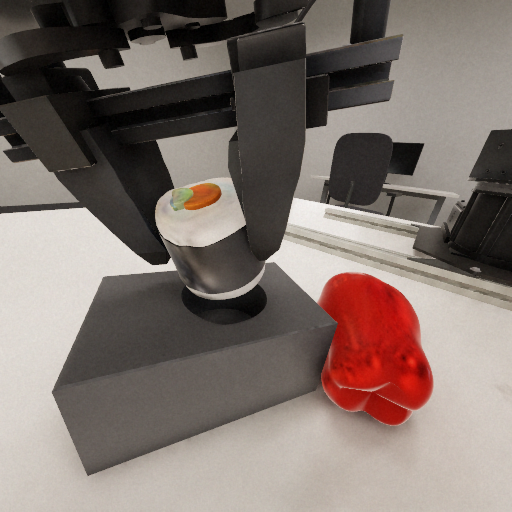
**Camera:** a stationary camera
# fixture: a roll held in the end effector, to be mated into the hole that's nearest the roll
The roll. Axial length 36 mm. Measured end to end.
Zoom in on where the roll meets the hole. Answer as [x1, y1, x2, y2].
[120, 170, 330, 380]
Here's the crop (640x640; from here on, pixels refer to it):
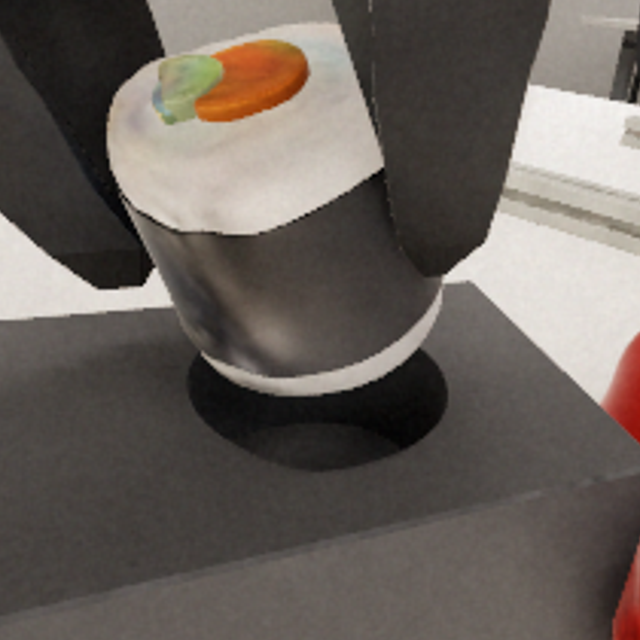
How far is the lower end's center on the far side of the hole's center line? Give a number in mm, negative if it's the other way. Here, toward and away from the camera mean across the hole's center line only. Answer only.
-0.5
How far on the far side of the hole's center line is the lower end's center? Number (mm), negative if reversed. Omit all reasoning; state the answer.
-0.5
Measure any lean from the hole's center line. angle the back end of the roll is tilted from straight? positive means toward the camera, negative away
+16°
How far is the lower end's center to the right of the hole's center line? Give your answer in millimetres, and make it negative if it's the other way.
-0.1
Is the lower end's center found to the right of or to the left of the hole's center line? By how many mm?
0.1 mm left
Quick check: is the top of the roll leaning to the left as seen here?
Yes.
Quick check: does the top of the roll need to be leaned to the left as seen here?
No.
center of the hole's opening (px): x=317, y=378
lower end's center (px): x=320, y=305
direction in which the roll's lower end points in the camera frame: [0.15, 0.75, 0.65]
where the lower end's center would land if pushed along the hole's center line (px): x=316, y=380
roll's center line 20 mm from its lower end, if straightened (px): x=327, y=164
